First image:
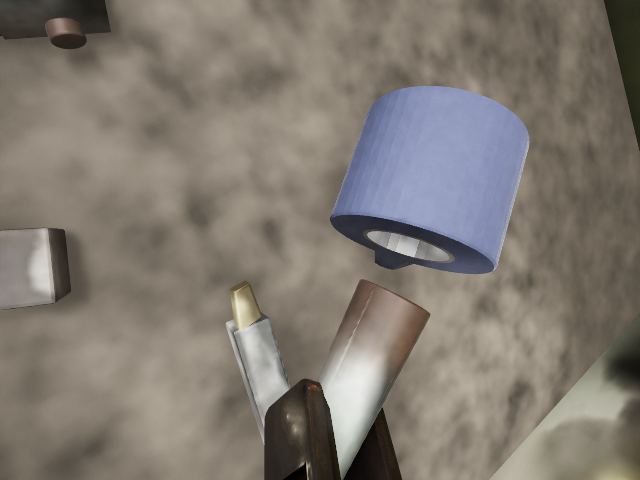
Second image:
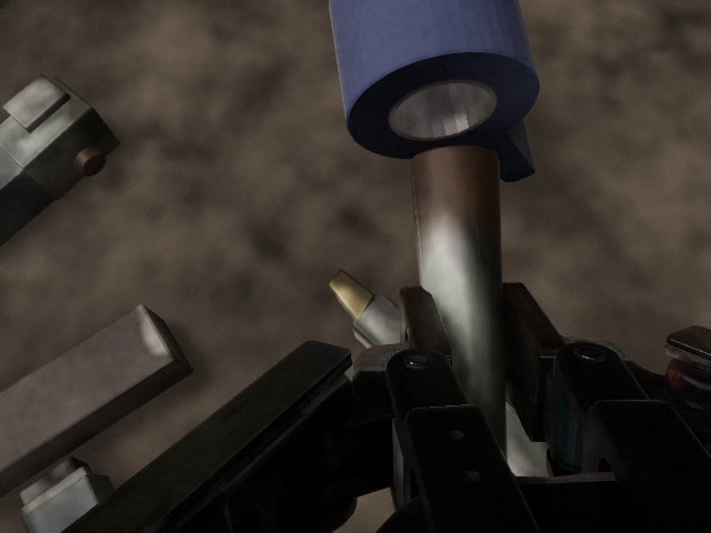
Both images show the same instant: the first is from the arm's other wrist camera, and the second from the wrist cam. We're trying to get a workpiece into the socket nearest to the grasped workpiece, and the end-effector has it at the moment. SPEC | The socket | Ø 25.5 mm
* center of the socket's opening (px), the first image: (406, 246)
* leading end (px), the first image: (394, 295)
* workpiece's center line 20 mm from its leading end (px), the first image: (364, 357)
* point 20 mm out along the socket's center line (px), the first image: (387, 309)
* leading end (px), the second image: (452, 162)
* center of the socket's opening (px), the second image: (442, 112)
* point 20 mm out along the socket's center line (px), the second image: (456, 180)
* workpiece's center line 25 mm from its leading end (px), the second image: (459, 259)
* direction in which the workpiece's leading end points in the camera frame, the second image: [-0.03, -0.97, 0.23]
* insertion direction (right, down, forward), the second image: [-0.13, -0.93, 0.33]
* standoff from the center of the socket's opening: 15.5 mm
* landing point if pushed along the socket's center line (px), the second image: (442, 109)
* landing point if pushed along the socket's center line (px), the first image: (410, 246)
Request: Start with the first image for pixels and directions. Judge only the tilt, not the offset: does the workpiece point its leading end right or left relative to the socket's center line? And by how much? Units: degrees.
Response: 8.6° right
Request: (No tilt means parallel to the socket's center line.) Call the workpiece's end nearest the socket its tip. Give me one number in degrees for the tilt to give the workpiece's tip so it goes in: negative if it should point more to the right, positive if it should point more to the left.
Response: +8.6°
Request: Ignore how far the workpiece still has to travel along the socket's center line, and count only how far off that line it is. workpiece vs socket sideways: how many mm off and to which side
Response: 0.9 mm, right
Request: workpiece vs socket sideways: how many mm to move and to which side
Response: 0.9 mm, left
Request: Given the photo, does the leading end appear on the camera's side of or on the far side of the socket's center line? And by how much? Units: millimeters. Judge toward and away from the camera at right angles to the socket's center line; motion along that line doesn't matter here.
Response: 1.3 mm to the camera's side
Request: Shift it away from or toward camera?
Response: Away
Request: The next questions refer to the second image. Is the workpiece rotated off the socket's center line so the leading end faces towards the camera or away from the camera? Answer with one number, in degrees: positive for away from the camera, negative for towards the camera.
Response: -4.9
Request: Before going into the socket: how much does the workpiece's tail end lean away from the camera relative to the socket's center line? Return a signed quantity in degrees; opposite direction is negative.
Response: 4.9
